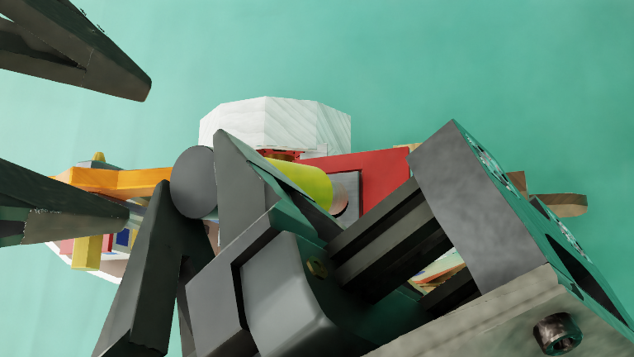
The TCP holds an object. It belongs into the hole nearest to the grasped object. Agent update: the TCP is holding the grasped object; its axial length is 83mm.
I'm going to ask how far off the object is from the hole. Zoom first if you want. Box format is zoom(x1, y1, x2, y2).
zoom(310, 140, 410, 240)
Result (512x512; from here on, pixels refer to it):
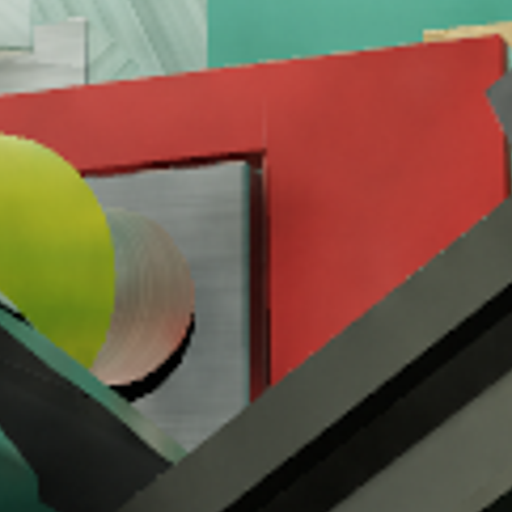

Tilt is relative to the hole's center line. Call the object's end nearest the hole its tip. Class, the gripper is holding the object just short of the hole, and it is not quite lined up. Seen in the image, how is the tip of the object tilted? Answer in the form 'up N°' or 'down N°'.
up 9.7°

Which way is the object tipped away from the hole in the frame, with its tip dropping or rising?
rising

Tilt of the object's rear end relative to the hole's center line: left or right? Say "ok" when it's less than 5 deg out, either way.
Left

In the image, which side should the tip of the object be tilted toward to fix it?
Left

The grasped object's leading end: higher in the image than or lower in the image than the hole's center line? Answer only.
Lower

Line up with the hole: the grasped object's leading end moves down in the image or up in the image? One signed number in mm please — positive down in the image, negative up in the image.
-1.1
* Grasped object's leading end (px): [131, 298]
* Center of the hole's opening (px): [111, 320]
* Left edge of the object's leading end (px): [63, 307]
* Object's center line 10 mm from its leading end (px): [67, 291]
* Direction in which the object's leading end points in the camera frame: [0.53, 0.08, 0.85]
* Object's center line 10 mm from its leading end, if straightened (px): [85, 267]
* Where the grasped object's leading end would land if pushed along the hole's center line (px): [173, 327]
